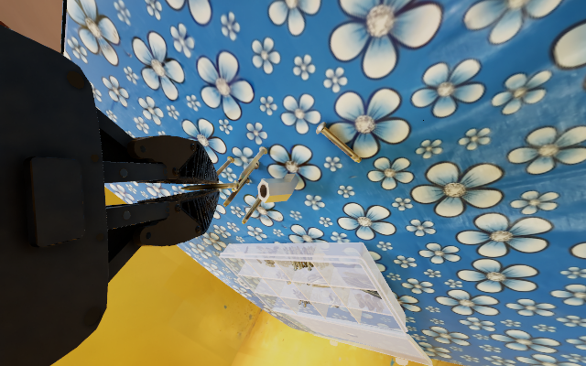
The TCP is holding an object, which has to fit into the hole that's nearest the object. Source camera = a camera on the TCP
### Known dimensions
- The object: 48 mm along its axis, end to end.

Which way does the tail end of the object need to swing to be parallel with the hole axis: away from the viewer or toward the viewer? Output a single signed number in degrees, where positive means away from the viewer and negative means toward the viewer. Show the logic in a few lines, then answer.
If it were straight, the object would be seen about 65° from end-on
It's seen about 69° from end-on
Its tail end leans 69 - 65 = 4° away from the viewer, so its leading end points toward the viewer
Answer: -4
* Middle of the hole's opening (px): [263, 191]
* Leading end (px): [238, 185]
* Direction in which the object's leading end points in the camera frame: [0.83, -0.05, 0.56]
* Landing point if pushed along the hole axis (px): [263, 183]
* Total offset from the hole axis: 7.3 mm
